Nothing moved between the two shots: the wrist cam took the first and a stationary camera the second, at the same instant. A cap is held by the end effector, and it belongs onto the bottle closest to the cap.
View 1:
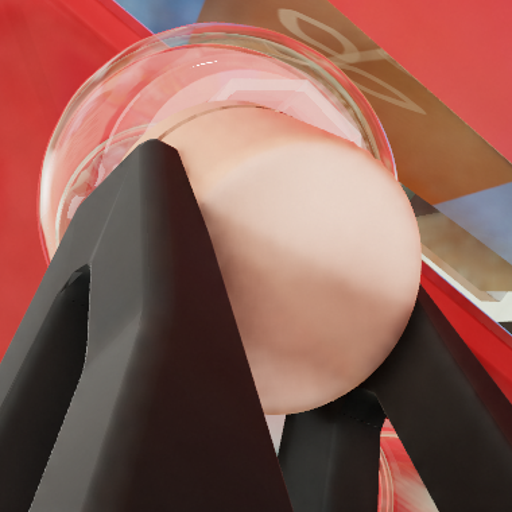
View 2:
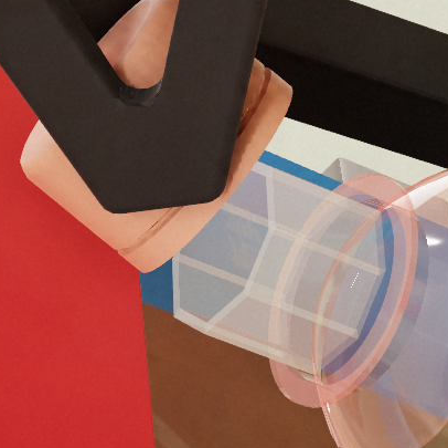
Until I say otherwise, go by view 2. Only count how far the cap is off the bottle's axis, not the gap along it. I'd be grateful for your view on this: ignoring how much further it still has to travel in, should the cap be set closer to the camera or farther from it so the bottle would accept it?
farther
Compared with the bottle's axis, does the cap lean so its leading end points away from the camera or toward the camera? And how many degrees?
Toward, 16.2°
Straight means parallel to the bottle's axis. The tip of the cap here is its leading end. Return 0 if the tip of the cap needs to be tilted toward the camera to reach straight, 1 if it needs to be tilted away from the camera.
1
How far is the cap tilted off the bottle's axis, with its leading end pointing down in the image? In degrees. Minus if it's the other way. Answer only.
17.1
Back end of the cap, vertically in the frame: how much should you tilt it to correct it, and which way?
17.1°, down
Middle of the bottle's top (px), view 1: (269, 170)
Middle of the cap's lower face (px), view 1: (222, 229)
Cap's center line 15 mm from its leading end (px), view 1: (277, 265)
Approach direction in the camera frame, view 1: [-0.09, 0.13, 0.99]
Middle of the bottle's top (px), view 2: (222, 243)
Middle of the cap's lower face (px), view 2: (215, 178)
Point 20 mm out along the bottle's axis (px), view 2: (90, 192)
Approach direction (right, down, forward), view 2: [0.82, 0.35, 0.46]
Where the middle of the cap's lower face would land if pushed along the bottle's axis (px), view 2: (267, 199)
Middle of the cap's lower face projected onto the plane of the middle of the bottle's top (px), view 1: (214, 232)
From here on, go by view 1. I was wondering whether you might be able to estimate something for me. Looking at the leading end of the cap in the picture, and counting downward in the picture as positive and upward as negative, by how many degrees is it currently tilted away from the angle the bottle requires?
-16.7°
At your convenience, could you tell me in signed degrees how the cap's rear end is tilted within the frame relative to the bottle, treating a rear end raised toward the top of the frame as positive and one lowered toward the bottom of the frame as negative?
-16.7°
